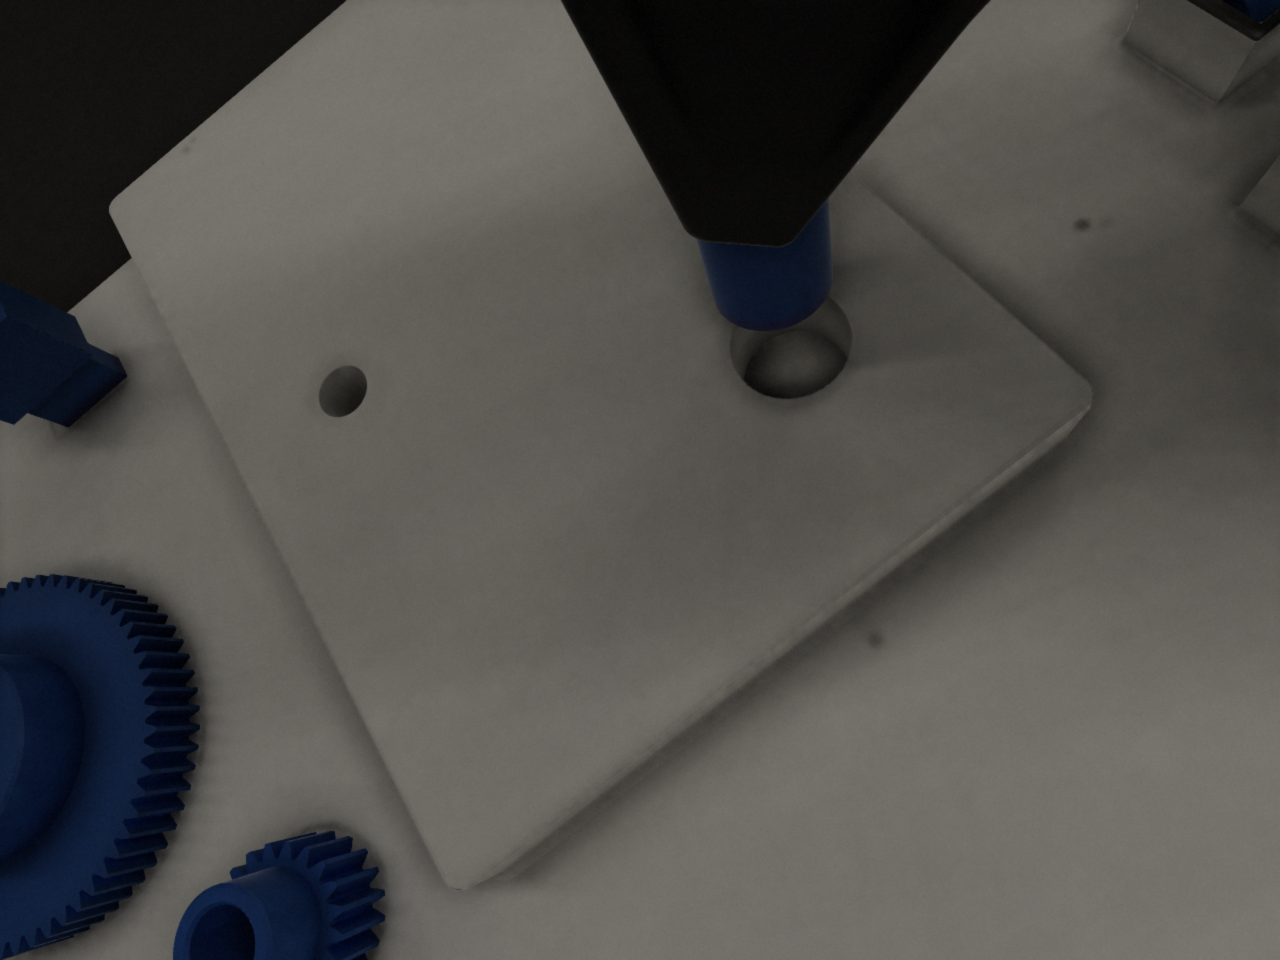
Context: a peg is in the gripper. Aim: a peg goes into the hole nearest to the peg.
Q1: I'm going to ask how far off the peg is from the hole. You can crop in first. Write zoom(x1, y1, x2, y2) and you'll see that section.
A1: zoom(650, 190, 900, 440)
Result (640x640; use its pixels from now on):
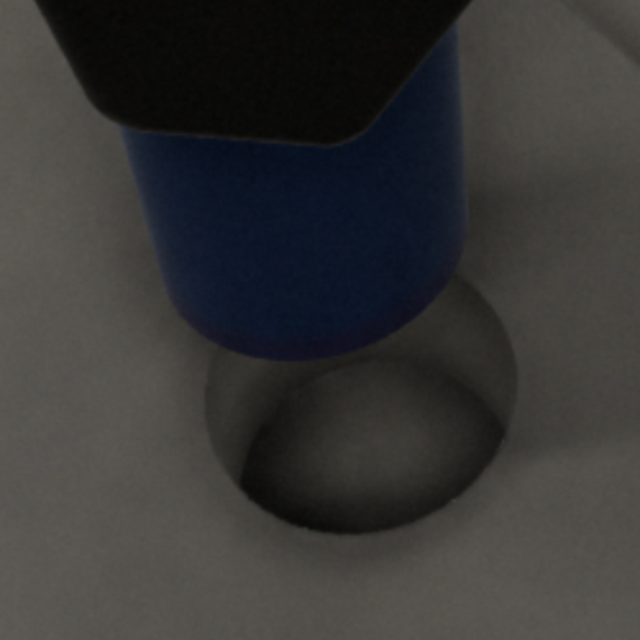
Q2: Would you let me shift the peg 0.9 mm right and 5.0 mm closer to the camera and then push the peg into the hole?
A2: No. Tilt the peg's rear end 9° closer to the camera, pivoting on its lower end. Then make that move, and guide it straight in.
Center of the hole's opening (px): (357, 389)
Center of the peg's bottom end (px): (311, 238)
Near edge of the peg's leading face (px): (335, 362)
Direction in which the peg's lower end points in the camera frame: [0.27, 0.40, 0.88]
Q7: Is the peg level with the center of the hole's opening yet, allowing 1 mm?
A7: No
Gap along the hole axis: 8.4 mm
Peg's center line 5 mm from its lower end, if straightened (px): (300, 187)
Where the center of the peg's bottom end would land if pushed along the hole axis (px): (326, 314)
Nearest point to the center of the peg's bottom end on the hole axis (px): (344, 318)
